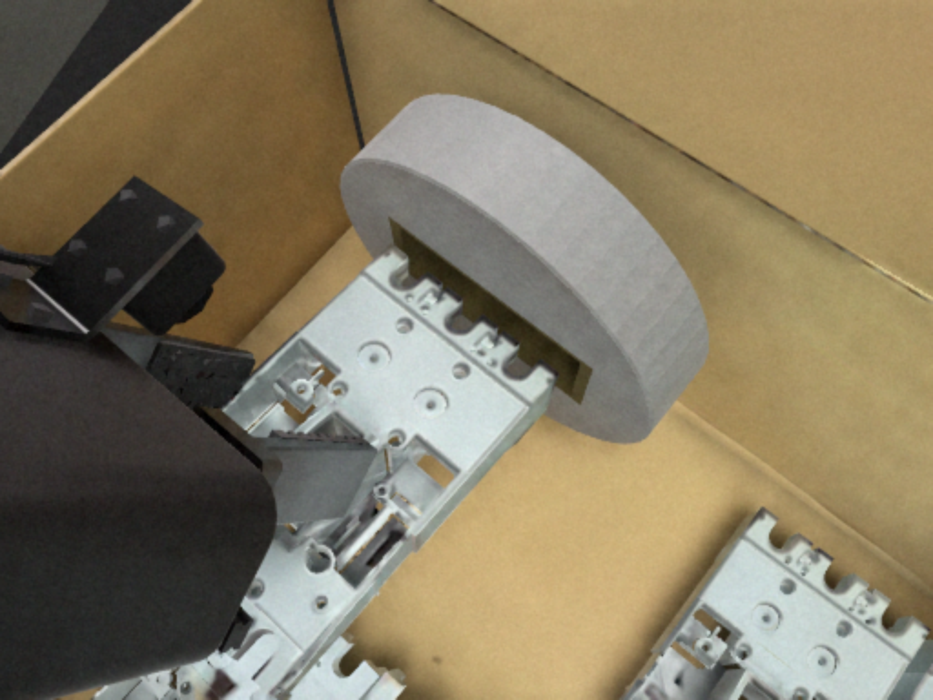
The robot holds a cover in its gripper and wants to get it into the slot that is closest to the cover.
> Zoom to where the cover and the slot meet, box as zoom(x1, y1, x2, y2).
zoom(340, 120, 750, 530)
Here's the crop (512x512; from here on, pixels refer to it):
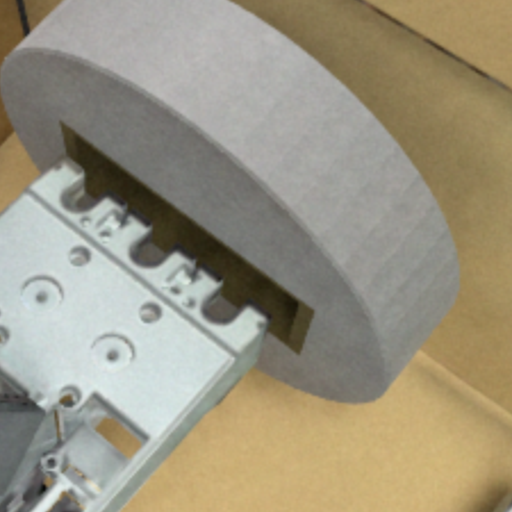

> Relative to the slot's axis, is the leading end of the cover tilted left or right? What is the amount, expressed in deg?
2° right

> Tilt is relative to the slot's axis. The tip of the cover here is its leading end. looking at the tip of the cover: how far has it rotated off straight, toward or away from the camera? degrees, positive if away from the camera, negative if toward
+6°

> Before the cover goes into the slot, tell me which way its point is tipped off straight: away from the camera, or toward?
Away

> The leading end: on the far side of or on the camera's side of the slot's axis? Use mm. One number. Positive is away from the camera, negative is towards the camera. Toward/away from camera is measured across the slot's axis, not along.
11.9

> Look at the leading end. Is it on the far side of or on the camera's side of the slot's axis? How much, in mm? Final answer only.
11.9 mm to the far side

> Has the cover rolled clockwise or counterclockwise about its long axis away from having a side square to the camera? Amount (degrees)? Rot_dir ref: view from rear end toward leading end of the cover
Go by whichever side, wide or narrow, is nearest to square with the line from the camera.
16° counterclockwise

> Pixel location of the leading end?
(161, 258)

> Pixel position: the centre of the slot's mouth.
(182, 240)

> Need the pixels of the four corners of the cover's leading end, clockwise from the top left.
(63, 153), (273, 315), (257, 360), (66, 210)

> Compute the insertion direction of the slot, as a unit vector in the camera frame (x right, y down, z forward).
[0.64, -0.72, 0.26]

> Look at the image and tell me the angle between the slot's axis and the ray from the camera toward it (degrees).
72

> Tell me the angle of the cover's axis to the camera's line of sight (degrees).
68

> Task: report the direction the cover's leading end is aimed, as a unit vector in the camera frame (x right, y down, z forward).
[0.65, -0.68, 0.35]

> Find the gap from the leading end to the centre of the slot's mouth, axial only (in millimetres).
4.4

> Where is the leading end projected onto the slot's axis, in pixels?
(172, 252)

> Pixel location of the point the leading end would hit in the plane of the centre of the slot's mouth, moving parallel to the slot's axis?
(171, 247)
